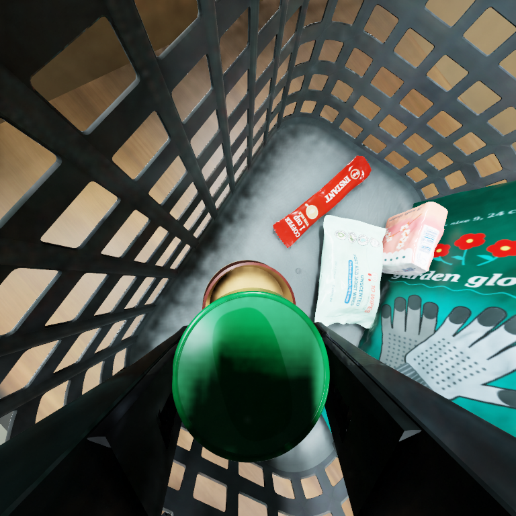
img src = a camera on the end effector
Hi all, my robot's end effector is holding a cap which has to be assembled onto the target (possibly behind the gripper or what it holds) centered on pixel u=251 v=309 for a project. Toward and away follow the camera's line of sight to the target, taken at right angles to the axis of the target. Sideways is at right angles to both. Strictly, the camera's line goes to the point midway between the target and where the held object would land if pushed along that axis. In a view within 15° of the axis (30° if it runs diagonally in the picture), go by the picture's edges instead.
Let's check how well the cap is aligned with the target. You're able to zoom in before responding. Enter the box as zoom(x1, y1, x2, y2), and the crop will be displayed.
zoom(100, 220, 370, 490)
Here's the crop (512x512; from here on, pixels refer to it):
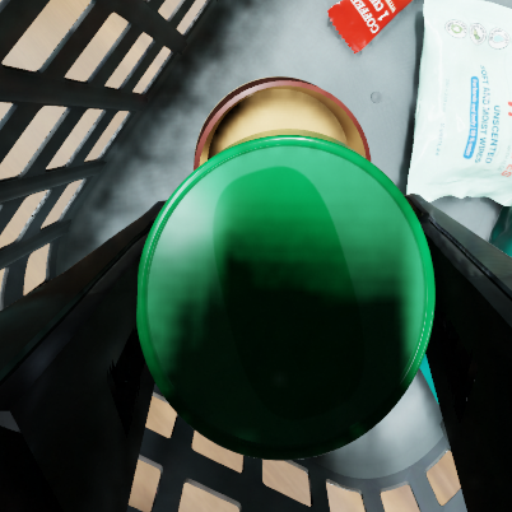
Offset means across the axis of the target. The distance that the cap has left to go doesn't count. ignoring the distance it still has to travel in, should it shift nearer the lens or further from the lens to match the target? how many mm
nearer the lens, 18.0 mm
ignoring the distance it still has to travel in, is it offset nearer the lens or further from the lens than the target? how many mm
further from the lens, 18.0 mm
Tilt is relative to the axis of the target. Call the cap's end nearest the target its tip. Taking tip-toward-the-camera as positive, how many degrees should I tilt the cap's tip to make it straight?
3 degrees
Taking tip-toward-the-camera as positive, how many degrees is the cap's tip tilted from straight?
-3 degrees
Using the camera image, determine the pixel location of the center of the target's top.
(286, 169)
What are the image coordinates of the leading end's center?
(287, 247)
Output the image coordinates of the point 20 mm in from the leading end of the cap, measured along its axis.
(287, 287)
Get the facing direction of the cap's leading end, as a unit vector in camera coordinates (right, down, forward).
[-0.03, 0.13, 0.99]
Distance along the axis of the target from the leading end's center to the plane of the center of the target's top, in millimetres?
Unclear when looking along the axis: roughly 4 to 16 mm. A look from the side would settle it.
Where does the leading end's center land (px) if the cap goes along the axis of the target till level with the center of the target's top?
(283, 232)
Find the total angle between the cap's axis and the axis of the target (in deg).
7°
